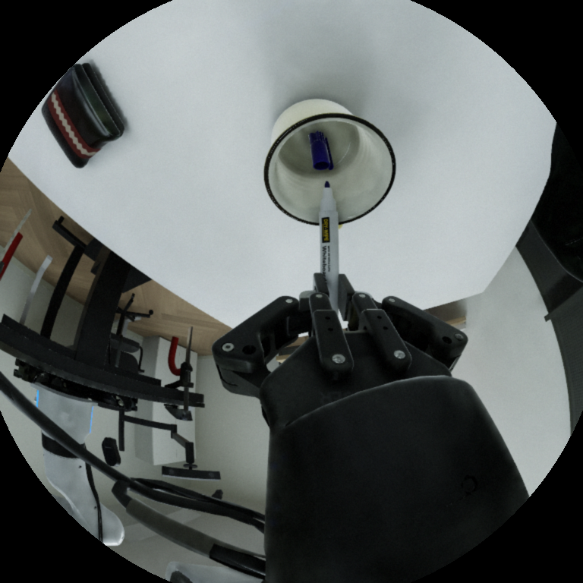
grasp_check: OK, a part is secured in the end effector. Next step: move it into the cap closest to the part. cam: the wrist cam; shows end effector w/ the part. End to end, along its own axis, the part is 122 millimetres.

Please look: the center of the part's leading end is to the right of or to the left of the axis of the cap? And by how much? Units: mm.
Right, 2.3 mm
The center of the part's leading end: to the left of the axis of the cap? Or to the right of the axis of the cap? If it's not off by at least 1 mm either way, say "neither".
Right
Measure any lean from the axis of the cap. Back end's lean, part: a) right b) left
b
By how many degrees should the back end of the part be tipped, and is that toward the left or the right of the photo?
5°, toward the right.
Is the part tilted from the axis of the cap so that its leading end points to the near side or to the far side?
Near side
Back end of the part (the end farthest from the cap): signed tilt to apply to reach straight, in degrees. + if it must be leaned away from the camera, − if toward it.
-5°
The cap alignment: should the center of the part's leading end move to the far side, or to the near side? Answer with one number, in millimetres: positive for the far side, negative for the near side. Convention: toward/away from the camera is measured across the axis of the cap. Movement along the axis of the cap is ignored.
+4.7
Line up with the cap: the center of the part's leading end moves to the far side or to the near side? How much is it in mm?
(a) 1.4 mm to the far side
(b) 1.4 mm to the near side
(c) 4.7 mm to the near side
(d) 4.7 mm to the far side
d
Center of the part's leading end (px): x=326, y=181
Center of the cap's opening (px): x=321, y=165
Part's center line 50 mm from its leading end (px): x=329, y=238
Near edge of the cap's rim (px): x=320, y=161
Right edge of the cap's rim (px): x=329, y=164
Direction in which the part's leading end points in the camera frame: [-0.01, -1.00, -0.08]
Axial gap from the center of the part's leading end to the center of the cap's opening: 19.4 mm
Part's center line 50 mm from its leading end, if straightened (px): x=335, y=237
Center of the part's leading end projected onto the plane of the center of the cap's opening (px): x=323, y=162
